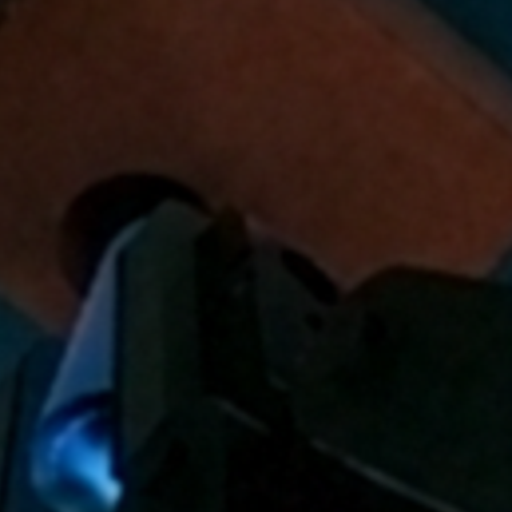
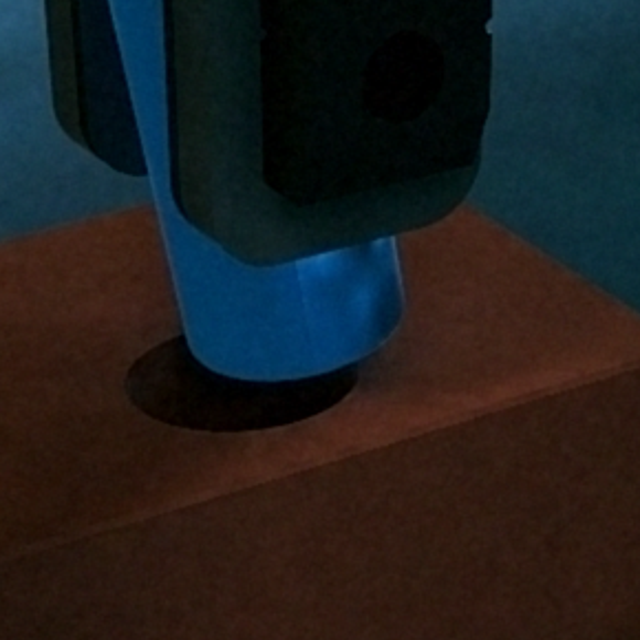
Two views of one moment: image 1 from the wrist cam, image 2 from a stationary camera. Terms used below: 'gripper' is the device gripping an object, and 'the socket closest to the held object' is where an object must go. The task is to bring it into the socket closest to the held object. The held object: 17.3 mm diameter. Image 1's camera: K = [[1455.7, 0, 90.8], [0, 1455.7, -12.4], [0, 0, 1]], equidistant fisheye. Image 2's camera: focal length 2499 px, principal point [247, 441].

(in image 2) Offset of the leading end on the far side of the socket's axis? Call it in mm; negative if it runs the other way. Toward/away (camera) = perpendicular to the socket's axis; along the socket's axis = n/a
3
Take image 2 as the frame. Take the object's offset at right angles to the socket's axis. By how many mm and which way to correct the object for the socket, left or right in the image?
5 mm left
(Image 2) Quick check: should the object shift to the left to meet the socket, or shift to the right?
It should shift to the left.
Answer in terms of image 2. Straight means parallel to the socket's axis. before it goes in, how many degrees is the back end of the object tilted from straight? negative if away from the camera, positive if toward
+4°
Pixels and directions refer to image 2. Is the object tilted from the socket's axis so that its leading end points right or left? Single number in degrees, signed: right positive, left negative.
7
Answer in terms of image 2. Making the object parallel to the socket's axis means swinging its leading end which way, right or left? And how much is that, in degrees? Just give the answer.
left, 7°
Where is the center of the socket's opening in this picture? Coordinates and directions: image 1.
[138, 247]
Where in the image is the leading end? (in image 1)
[180, 283]
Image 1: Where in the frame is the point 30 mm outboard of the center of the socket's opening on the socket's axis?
[128, 407]
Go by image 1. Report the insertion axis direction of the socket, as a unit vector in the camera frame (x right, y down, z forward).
[0.06, -0.33, 0.94]
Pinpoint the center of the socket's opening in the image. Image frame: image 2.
[241, 375]
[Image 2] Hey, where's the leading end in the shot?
[296, 323]
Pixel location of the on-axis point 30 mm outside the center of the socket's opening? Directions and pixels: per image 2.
[213, 7]
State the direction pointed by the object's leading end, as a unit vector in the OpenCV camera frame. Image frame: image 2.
[0.18, 0.82, 0.54]
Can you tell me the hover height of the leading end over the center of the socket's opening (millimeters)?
3 mm
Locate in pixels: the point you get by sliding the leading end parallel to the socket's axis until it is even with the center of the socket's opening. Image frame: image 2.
[298, 354]
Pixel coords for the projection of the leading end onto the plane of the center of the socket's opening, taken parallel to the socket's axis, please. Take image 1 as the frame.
[180, 271]
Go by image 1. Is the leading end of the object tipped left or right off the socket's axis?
right
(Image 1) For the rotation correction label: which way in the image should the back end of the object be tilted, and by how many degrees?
Right, 7°
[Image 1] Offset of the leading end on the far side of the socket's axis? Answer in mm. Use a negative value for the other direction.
3
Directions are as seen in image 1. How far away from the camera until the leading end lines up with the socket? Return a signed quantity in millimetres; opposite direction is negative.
-3
